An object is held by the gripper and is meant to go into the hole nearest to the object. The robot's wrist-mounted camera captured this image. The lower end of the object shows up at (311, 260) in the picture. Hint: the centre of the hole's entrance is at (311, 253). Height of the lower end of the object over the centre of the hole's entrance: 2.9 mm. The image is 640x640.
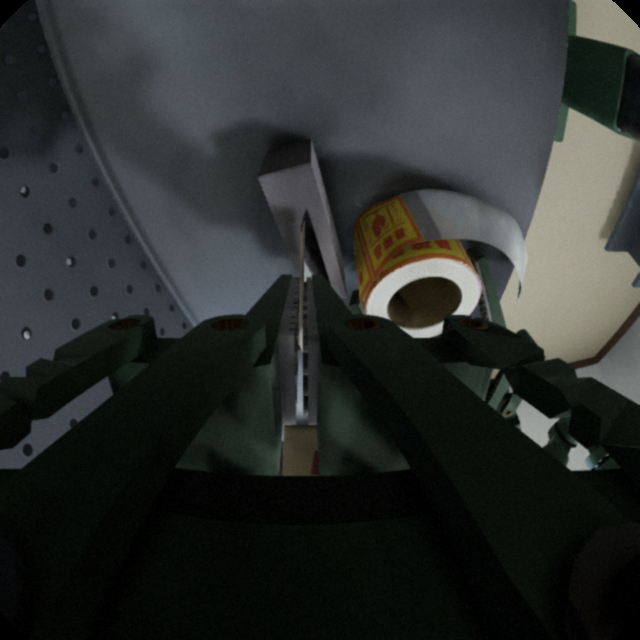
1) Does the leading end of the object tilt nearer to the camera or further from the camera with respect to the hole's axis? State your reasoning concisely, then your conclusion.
Leading end at (311, 260)
10 mm back along its center line: (311, 274)
If it were straight, that would be at (311, 273)
The difference has a component of 1.6 px further from the camera
At about 1.54 px/mm, that's 1.6 / 1.54 = 1.0 mm
Its back end leans asin(1.0 / 10) = 6° that way, so its leading end points nearer to the camera
So: Nearer
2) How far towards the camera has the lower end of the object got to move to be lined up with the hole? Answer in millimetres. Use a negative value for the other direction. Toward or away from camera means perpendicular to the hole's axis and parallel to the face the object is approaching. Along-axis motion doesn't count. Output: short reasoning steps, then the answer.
Leading end at (311, 260), hole at (311, 253)
Gap along the axis ≈ 2.9 mm
Pushed straight in, it lands at (311, 256)
Its miss has a component of 2.5 px further from the camera
Scale that way ≈ 1.53 px/mm
Offset = 2.5 / 1.53 = 1.6 mm
So: +1.6
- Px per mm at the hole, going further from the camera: 1.5
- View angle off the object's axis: 46°
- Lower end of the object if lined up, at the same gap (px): (311, 257)
